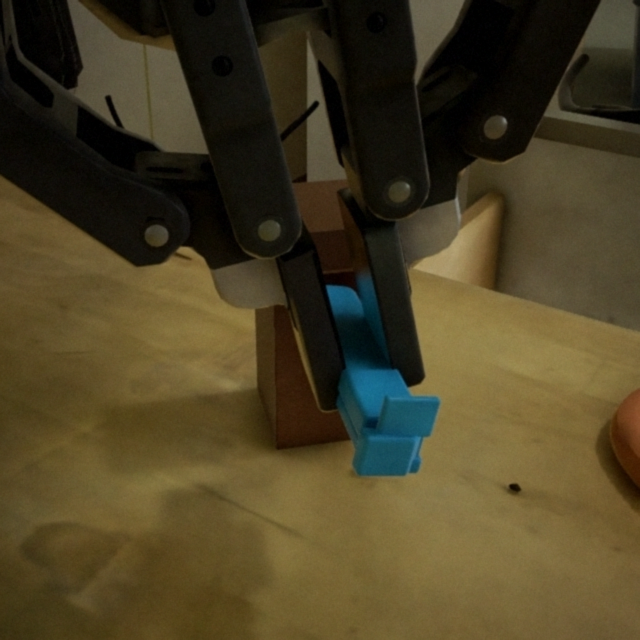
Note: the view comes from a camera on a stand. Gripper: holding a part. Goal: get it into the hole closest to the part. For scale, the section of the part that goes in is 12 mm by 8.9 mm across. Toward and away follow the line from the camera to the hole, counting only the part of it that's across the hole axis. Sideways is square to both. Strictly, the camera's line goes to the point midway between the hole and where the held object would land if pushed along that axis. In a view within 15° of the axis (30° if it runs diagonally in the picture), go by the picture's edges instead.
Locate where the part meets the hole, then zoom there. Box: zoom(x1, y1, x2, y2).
zoom(250, 230, 440, 420)
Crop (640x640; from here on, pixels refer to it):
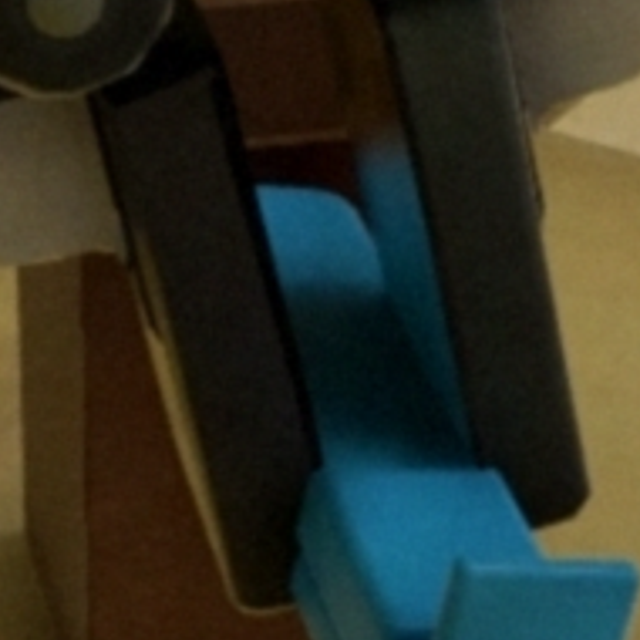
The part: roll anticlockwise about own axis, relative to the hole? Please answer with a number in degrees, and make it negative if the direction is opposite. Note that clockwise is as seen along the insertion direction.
-10
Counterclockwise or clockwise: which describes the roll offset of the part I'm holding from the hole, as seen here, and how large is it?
Clockwise, 10°.
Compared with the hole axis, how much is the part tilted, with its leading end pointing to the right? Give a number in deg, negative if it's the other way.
0
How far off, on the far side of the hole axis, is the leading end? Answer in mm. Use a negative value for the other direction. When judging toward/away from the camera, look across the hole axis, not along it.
-3.6
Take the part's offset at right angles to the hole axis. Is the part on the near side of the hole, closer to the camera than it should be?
Yes
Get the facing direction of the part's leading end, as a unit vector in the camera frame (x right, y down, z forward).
[-0.22, -0.49, 0.85]
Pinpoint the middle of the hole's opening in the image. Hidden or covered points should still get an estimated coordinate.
[296, 203]
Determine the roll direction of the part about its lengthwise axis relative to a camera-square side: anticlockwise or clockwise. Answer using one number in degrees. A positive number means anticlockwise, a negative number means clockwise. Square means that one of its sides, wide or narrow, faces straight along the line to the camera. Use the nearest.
-33
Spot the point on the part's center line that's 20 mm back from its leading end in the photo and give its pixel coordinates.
[324, 388]
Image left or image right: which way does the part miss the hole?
Image left
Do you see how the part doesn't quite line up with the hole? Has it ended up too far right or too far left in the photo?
It's ended up too far left.
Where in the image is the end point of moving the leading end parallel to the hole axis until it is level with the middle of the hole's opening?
[227, 190]
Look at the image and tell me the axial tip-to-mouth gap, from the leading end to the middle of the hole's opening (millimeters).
7.3
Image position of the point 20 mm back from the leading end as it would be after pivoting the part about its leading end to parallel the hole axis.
[327, 389]
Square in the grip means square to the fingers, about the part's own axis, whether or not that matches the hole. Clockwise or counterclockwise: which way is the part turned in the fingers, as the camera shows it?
clockwise
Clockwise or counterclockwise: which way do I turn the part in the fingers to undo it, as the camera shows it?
counterclockwise
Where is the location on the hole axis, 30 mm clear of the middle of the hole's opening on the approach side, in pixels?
[415, 423]
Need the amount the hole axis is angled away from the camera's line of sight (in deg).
31
